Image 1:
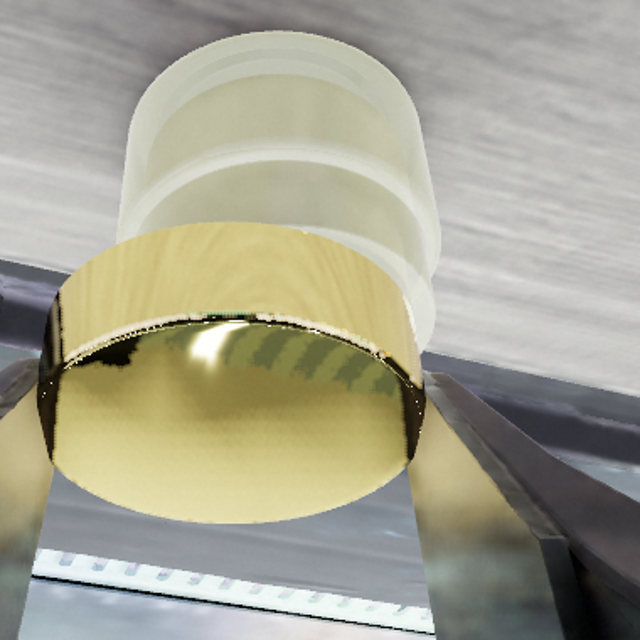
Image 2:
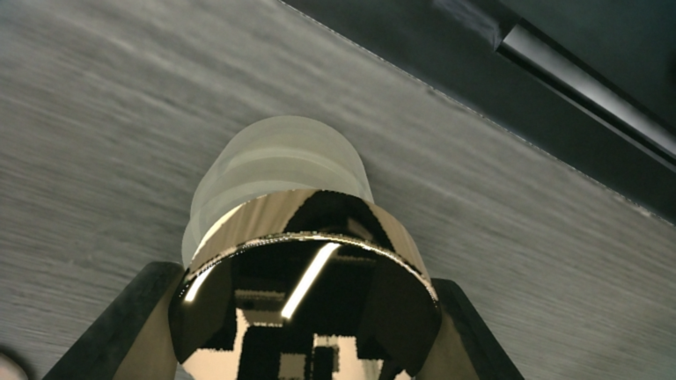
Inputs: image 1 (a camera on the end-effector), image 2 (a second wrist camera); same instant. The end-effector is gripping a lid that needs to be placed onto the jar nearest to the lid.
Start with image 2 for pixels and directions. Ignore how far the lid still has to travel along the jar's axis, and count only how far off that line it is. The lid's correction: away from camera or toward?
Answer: Toward the camera.
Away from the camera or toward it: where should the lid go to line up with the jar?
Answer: Toward it
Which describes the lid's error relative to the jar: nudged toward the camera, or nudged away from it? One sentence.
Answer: It's nudged away from the camera.
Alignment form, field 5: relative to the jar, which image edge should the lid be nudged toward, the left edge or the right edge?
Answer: Left edge
